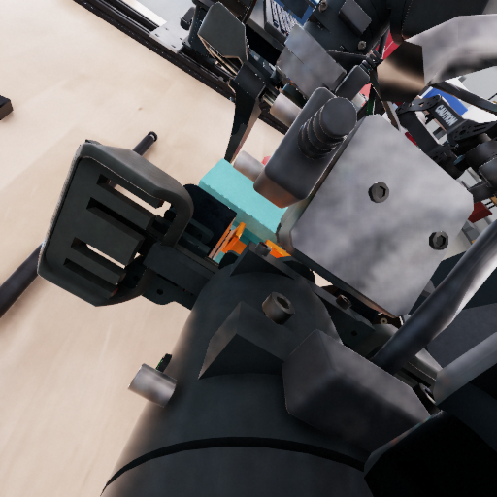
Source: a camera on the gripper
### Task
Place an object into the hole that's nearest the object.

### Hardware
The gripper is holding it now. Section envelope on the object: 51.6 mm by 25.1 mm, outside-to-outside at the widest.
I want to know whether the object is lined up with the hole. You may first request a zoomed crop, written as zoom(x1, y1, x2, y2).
zoom(170, 150, 330, 310)
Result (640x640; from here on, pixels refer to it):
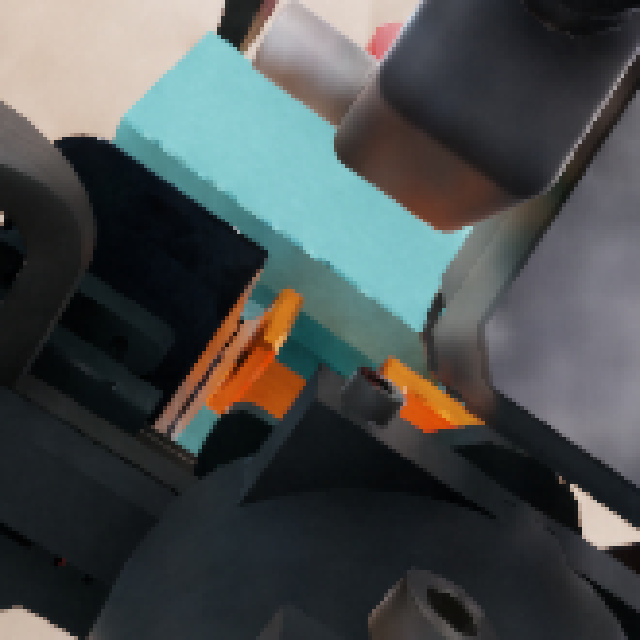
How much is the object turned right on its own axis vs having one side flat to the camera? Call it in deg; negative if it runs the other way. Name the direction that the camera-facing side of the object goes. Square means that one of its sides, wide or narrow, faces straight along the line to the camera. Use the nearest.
+16
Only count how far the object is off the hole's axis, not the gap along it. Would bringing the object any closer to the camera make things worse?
Yes
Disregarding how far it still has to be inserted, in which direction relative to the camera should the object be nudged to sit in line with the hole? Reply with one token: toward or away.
away
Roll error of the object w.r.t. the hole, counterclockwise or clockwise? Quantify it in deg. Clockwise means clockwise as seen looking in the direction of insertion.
0°
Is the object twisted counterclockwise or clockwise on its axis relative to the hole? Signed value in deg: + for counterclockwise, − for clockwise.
0
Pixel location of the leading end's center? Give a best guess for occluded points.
x=360, y=385
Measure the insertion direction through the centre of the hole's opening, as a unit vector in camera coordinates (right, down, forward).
[0.32, -0.67, 0.67]
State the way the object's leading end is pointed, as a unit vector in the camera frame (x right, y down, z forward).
[0.32, -0.67, 0.67]
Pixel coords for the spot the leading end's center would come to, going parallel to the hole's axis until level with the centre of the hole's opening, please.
x=364, y=376
